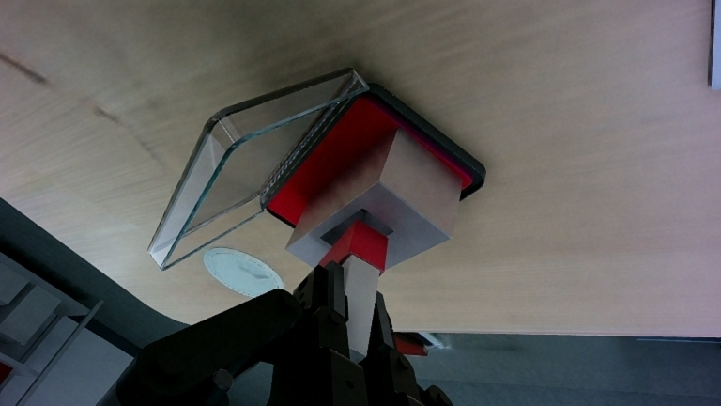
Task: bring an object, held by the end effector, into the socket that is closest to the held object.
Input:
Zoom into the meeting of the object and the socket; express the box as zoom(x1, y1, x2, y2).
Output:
zoom(300, 200, 430, 330)
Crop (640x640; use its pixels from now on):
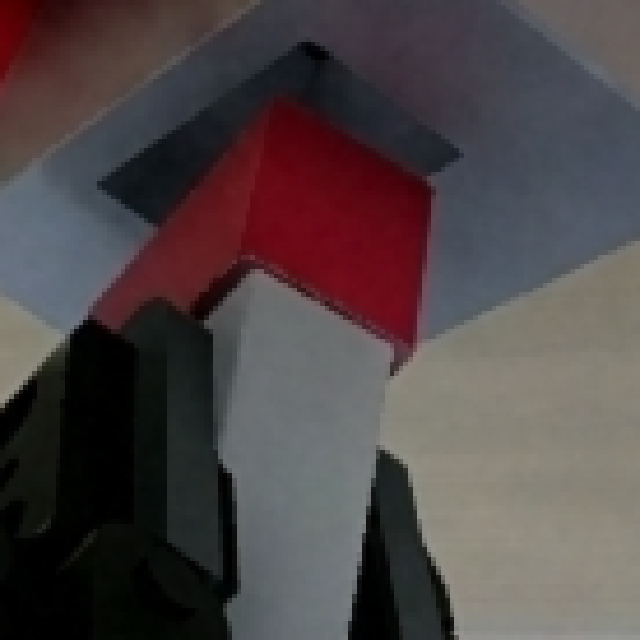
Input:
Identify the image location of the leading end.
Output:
(255, 251)
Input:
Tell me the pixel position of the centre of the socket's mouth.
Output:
(270, 170)
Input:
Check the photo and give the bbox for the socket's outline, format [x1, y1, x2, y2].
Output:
[93, 37, 466, 283]
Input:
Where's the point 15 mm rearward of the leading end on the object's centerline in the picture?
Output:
(232, 360)
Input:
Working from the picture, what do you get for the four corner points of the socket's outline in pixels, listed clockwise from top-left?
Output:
(93, 184), (307, 37), (466, 155), (238, 283)
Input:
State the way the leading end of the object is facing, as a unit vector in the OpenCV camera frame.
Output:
[0.13, -0.58, 0.80]
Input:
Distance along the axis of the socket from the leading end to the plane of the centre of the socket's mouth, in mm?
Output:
5.9 mm
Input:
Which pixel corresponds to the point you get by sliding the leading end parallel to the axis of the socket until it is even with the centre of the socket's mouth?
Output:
(272, 206)
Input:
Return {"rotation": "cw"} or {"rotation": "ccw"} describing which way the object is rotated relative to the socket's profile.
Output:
{"rotation": "ccw"}
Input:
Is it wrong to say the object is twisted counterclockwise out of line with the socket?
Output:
No
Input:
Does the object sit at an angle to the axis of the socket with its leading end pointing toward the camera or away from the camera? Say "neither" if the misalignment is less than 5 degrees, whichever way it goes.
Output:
Away
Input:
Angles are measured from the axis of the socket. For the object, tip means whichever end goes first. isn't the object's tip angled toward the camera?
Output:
no
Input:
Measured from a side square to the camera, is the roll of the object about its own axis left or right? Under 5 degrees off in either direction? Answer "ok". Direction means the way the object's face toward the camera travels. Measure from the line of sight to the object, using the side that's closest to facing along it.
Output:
Right
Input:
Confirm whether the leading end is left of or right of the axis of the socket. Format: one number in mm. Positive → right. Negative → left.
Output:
+1.4
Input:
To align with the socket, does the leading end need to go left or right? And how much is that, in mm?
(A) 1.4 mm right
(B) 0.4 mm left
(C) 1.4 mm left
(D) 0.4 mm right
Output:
C
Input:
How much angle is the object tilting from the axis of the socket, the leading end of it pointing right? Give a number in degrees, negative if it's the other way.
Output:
-5
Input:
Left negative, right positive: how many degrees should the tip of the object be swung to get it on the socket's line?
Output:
5°
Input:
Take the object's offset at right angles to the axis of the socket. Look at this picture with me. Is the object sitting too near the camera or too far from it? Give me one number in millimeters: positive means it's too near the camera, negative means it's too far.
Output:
-5.6 mm
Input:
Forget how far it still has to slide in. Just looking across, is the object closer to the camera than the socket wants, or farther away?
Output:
farther away
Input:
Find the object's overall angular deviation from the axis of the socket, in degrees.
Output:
14 degrees
